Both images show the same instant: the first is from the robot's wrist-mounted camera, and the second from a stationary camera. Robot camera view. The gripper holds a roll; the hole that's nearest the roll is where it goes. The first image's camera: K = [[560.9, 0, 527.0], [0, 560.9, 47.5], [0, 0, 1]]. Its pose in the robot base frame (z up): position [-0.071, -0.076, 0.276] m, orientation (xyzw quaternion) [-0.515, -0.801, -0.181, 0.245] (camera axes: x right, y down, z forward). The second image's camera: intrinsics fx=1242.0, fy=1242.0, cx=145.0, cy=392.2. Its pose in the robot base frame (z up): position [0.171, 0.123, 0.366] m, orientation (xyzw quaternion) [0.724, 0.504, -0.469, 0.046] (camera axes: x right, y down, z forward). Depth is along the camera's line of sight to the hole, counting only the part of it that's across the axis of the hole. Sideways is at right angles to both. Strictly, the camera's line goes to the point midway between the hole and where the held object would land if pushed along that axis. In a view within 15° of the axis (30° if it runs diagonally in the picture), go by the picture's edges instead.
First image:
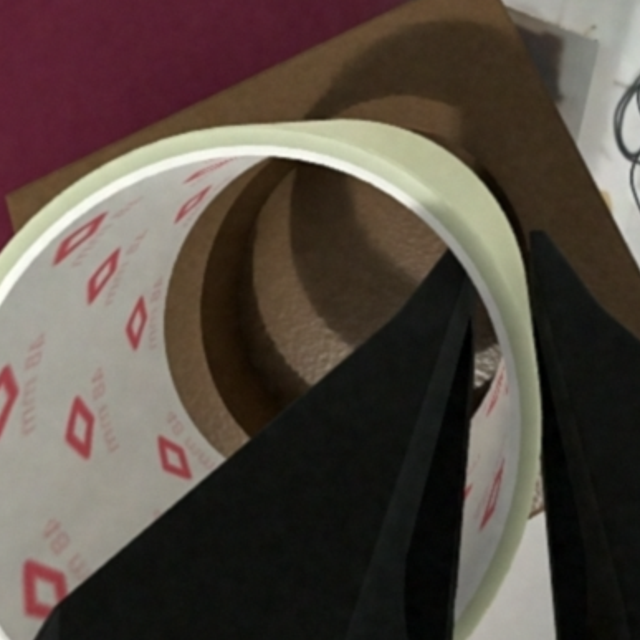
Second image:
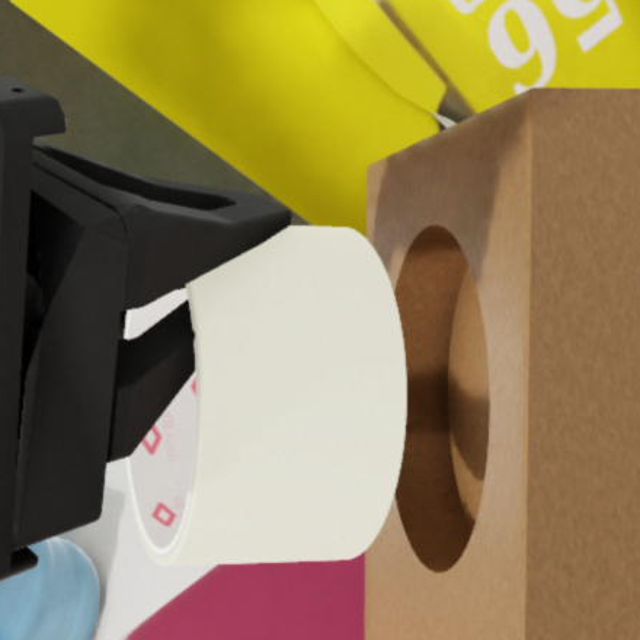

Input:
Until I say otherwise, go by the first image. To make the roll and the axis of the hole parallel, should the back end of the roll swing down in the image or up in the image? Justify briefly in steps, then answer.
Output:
Leading end at [338, 310]
30 mm back along its center line: [287, 372]
If it were straight, that would be at [274, 348]
The difference has a component of 27.5 px down in the image
At about 6.07 px/mm, that's 27.5 / 6.07 = 4.5 mm
Its back end leans asin(4.5 / 30) = 9° that way, so its leading end points up in the image
=> Up

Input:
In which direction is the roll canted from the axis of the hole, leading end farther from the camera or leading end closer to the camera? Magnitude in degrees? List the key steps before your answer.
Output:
Leading end at [338, 310]
30 mm back along its center line: [287, 372]
If it were straight, that would be at [274, 348]
The difference has a component of 1.7 px closer to the camera
At about 6.1 px/mm, that's 1.7 / 6.1 = 0.3 mm
Its back end leans asin(0.3 / 30) = 1° that way, so its leading end points farther from the camera
=> Farther, 1°

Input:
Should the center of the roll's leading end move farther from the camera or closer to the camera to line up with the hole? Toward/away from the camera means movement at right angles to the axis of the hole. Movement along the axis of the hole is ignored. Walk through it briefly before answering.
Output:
The first image: leading end at [338, 310], hole at [365, 289]
The second image: leading end at [337, 393], hole at [429, 398]
Let g be the gap along the axis, d the offset away from the first image's camera, and s the offset downward in the first image
s ≈ 1.2 mm
In the first image it looks 6.7 mm out along the axis: 0.34 g + 0.94 d - 0.01 s = 6.7
In the second image it looks 23.1 mm out along the axis: 0.96 g + 0.01 d - 0.29 s = 23.1
Solving: g = 24.4 mm, d = -1.7 mm
=> Farther

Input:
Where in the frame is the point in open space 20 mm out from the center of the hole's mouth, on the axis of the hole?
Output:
[337, 304]

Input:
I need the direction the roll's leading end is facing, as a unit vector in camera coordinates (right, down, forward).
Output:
[-0.04, 0.11, 0.99]

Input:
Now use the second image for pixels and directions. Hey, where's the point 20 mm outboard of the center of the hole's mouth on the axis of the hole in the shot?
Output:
[354, 399]

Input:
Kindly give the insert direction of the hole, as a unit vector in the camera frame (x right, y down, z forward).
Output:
[1.00, -0.01, 0.07]

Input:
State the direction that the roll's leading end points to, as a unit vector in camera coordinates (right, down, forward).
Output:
[0.98, 0.00, 0.22]

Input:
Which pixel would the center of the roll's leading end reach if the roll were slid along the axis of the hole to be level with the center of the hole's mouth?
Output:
[431, 392]

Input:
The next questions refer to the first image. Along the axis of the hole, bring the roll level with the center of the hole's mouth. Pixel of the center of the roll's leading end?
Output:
[372, 290]

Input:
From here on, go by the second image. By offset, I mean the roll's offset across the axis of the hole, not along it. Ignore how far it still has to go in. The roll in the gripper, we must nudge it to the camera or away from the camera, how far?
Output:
Away from the camera, 1.3 mm.

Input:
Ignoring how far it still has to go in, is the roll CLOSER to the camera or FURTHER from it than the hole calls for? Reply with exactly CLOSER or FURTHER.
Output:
CLOSER
